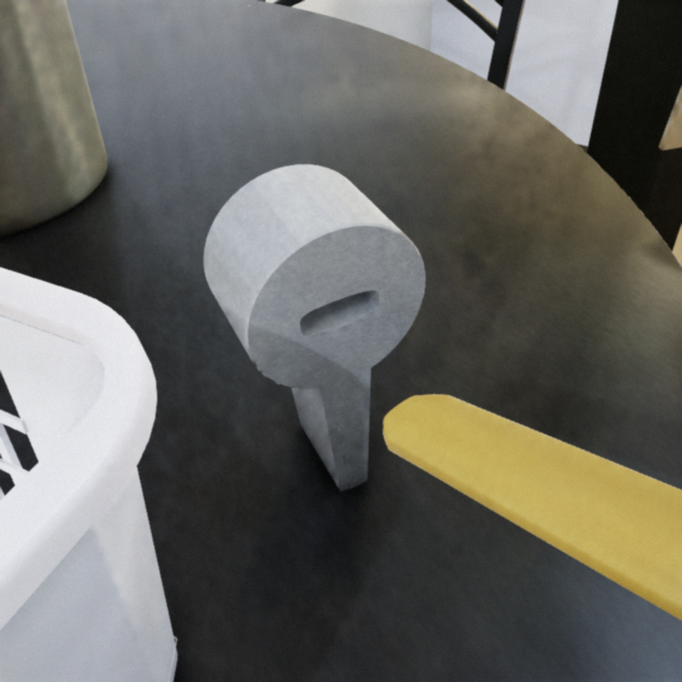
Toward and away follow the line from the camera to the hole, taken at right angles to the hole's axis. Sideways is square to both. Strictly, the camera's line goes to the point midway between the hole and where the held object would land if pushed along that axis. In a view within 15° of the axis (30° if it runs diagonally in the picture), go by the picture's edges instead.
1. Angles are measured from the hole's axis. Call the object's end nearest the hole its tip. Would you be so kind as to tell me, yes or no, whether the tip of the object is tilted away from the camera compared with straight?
Yes
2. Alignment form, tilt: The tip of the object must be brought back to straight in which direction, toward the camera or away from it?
The tip must be brought back 9.7° toward the camera.
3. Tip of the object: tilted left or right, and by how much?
Left by 18.7°
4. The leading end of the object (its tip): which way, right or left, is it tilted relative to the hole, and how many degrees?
Left, 18.7°
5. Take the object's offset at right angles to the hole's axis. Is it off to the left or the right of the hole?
left
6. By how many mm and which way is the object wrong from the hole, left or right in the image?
3 mm left
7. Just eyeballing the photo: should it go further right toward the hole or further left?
It should go further right.
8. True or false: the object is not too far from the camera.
False
